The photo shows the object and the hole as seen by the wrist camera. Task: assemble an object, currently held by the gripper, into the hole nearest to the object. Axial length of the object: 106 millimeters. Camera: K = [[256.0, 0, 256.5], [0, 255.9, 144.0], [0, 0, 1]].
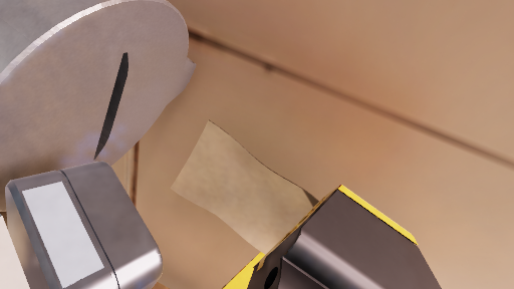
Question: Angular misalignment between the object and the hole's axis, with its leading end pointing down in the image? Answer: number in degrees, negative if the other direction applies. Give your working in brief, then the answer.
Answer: Leading end at (188, 155)
50 mm back along its center line: (261, 209)
If it were straight, that would be at (261, 210)
The difference has a component of 0.5 px up in the image
At about 1.85 px/mm, that's 0.5 / 1.85 = 0.3 mm
Its back end leans asin(0.3 / 50) = 0° that way
Final answer: 0
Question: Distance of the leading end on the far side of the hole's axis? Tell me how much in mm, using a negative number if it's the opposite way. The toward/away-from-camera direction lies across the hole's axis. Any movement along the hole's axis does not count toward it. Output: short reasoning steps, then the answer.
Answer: Leading end at (188, 155), hole at (111, 112)
Gap along the axis ≈ 29.7 mm
Pushed straight in, it lands at (144, 122)
Its miss has a component of 29.9 px farther from the camera
Scale that way ≈ 0.88 px/mm
Offset = 29.9 / 0.88 = 34.0 mm
Final answer: 34.0
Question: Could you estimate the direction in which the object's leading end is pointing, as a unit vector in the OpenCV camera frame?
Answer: [-0.80, -0.60, -0.04]
